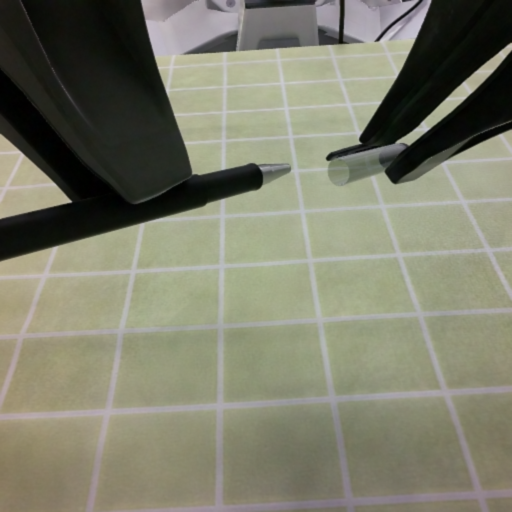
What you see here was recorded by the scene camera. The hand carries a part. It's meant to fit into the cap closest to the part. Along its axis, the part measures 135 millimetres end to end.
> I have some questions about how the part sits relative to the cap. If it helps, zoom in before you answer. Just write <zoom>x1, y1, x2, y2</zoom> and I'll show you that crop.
<zoom>210, 60, 400, 250</zoom>
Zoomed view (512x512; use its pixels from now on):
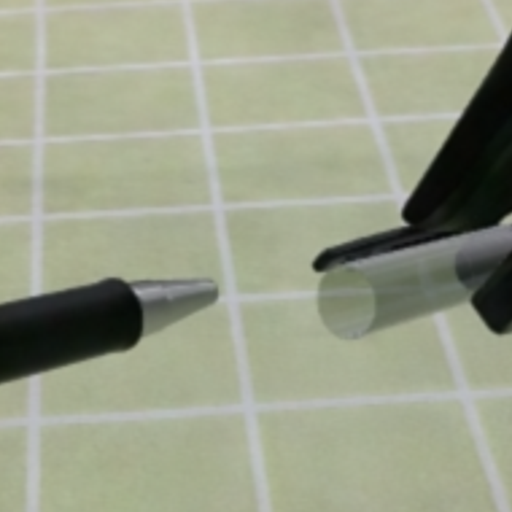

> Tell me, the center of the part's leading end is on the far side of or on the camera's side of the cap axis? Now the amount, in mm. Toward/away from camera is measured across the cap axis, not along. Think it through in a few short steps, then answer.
Leading end at (210, 291), cap at (346, 302)
Gap along the axis ≈ 18.8 mm
Pushed straight in, it lands at (307, 267)
Its miss has a component of 29.8 px away from the camera
Scale that way ≈ 6.06 px/mm
Offset = 29.8 / 6.06 = 4.9 mm
Answer: Far side, 4.9 mm

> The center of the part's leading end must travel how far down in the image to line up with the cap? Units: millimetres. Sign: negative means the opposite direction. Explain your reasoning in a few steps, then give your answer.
Leading end at (210, 291), cap at (346, 302)
Gap along the axis ≈ 18.8 mm
Pushed straight in, it lands at (307, 267)
Its miss has a component of 43.7 px up in the image
Scale that way ≈ 7.74 px/mm
Offset = 43.7 / 7.74 = 5.6 mm
Answer: +5.6
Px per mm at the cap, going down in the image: 7.8
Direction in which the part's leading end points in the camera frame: [0.73, -0.29, 0.62]
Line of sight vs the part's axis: 45°
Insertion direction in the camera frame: [0.72, -0.28, 0.63]
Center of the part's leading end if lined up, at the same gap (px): (250, 329)
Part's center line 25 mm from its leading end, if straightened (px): (56, 329)
